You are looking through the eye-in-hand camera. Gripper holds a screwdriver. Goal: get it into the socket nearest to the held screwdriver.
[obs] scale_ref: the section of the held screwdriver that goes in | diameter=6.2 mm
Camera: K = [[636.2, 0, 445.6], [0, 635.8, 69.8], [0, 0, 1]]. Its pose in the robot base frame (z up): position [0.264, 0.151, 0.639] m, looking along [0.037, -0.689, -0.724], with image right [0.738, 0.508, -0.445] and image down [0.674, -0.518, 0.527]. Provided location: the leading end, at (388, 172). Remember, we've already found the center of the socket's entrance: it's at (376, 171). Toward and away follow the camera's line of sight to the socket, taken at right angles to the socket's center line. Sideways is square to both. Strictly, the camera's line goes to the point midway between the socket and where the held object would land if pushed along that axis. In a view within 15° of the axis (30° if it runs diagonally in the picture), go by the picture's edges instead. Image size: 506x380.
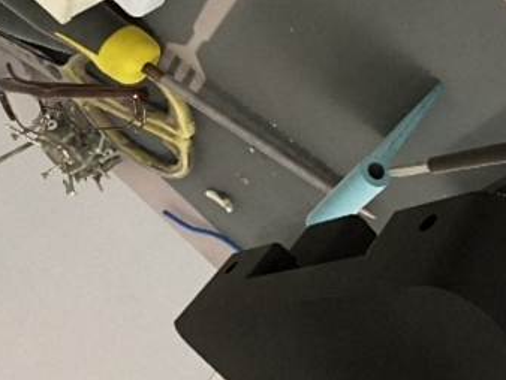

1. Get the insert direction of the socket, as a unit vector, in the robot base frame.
[0.00, -1.00, 0.00]
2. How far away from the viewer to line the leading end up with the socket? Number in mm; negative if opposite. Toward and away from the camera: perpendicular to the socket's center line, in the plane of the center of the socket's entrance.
-1.2
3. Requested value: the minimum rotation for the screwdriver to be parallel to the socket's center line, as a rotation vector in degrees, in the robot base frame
[-9, 0, 16]
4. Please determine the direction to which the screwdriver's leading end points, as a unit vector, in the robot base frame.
[-0.28, -0.95, -0.15]
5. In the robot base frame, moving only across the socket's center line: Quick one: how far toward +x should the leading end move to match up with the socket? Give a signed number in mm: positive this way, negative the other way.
-3.9
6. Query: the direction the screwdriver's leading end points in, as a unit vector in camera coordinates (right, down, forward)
[-0.62, 0.22, 0.75]
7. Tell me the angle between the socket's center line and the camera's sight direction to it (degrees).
36
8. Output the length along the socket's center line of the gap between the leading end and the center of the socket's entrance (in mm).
3.4
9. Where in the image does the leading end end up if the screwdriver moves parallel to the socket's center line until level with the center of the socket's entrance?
(384, 176)
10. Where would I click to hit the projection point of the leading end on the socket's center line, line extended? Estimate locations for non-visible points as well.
(380, 167)
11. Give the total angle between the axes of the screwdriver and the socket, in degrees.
19
